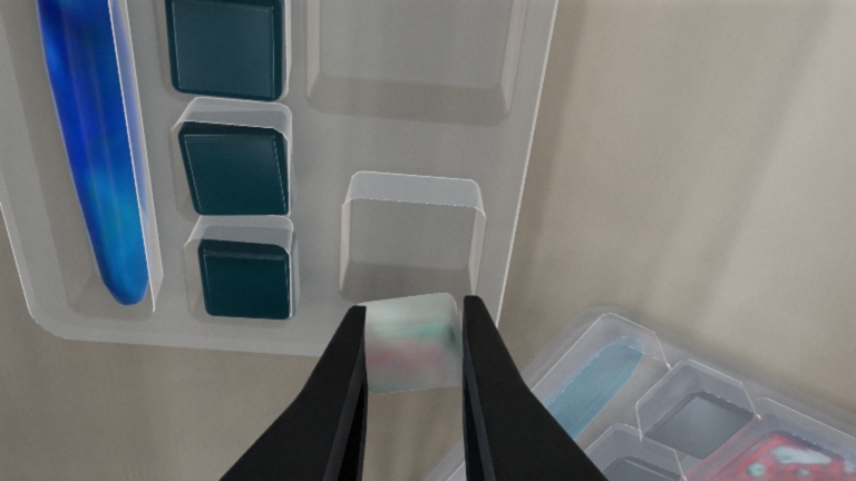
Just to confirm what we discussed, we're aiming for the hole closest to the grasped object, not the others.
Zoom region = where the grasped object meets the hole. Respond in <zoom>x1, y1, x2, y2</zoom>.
<zoom>280, 161, 600, 481</zoom>
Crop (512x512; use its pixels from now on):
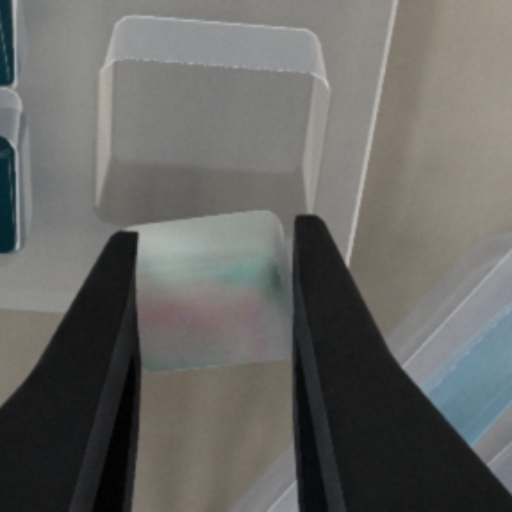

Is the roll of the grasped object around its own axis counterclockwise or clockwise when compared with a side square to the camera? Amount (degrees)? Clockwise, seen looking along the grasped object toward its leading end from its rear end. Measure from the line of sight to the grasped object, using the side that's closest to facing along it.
11.7° counterclockwise

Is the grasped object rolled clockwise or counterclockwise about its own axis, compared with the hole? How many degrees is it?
14.8° counterclockwise

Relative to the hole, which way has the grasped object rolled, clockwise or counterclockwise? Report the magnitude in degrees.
14.8° counterclockwise

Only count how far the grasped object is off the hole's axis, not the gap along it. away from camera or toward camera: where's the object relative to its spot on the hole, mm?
away from camera, 10 mm

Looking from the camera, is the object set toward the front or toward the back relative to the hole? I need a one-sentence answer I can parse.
It is set toward the back.

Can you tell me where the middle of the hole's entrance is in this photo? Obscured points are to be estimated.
(209, 153)

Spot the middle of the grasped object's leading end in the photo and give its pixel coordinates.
(208, 265)

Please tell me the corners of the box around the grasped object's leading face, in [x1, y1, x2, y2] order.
[113, 200, 298, 324]

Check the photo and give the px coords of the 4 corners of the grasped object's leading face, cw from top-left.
(113, 221), (277, 200), (298, 307), (145, 324)

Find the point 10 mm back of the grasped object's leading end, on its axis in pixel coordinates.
(206, 322)

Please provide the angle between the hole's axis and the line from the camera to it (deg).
38.6

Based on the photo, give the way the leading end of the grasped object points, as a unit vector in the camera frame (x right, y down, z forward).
[0.01, -0.61, 0.79]

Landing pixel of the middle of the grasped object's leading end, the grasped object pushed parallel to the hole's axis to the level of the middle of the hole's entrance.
(211, 210)

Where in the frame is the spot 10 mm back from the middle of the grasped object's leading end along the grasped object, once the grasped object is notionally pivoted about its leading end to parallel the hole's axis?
(206, 321)

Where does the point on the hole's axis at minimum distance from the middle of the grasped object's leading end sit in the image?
(206, 207)

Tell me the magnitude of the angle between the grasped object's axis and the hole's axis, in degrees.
0.4
